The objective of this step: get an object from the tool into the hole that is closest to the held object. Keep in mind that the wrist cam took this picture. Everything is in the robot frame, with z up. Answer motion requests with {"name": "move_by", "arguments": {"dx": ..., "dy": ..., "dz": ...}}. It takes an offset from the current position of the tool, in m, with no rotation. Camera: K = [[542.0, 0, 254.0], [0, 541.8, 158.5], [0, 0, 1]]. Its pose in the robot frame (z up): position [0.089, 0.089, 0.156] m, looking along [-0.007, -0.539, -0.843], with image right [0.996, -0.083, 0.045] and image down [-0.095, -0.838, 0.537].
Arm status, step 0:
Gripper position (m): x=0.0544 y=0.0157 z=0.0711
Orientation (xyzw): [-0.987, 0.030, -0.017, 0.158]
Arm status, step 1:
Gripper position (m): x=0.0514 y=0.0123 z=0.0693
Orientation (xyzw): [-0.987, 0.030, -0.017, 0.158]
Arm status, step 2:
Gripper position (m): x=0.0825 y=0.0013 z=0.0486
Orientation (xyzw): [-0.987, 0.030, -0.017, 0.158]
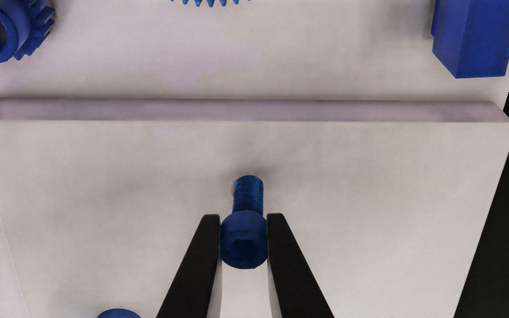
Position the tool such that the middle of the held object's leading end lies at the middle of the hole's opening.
{"name": "move_by", "arguments": {"dx": -0.0009, "dy": -0.0043, "dz": -0.0044}}

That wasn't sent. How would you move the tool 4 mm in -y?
{"name": "move_by", "arguments": {"dx": 0.0000, "dy": -0.0040, "dz": 0.0000}}

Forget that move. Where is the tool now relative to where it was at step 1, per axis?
x=0.0311 y=-0.0110 z=-0.0207
